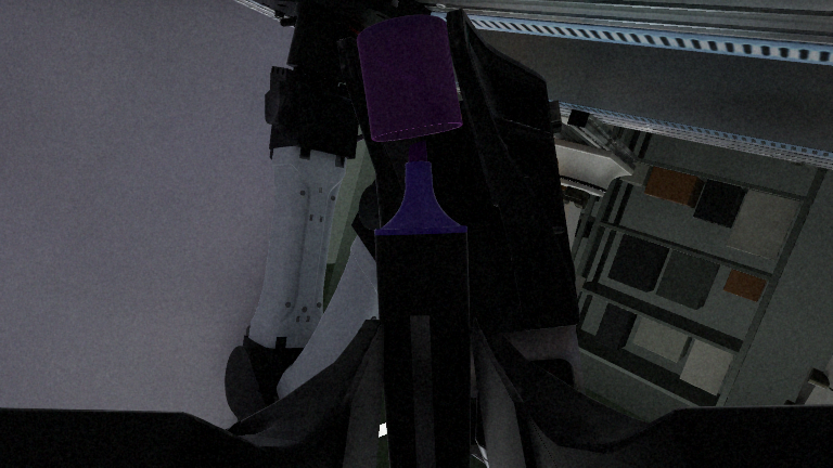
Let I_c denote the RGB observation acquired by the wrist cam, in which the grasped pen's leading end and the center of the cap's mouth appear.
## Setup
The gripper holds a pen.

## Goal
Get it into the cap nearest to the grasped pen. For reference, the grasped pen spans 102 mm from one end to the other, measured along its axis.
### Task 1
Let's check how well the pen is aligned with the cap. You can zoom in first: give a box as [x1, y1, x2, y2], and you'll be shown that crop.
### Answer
[350, 100, 500, 250]
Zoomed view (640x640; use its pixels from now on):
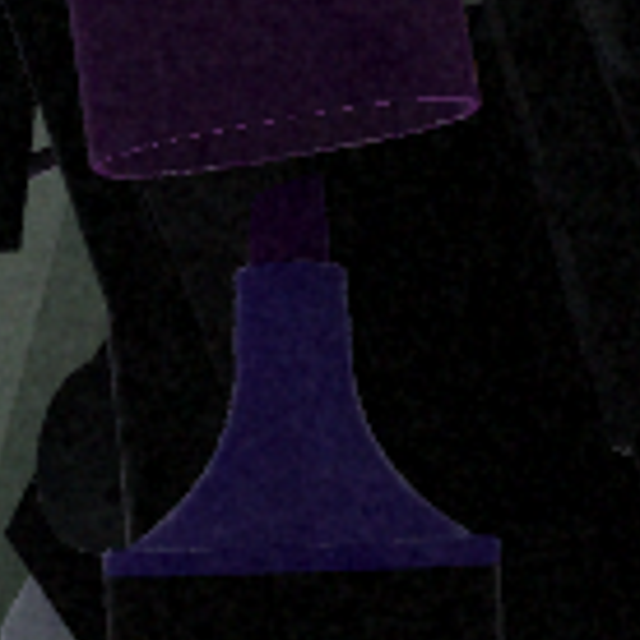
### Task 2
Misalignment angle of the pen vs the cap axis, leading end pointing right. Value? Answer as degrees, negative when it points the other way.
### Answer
7
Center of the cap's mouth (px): (285, 138)
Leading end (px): (287, 173)
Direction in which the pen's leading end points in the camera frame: [-0.04, -1.00, -0.02]
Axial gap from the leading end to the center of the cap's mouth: 2.1 mm
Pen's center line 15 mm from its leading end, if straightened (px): (321, 386)
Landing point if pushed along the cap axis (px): (283, 144)
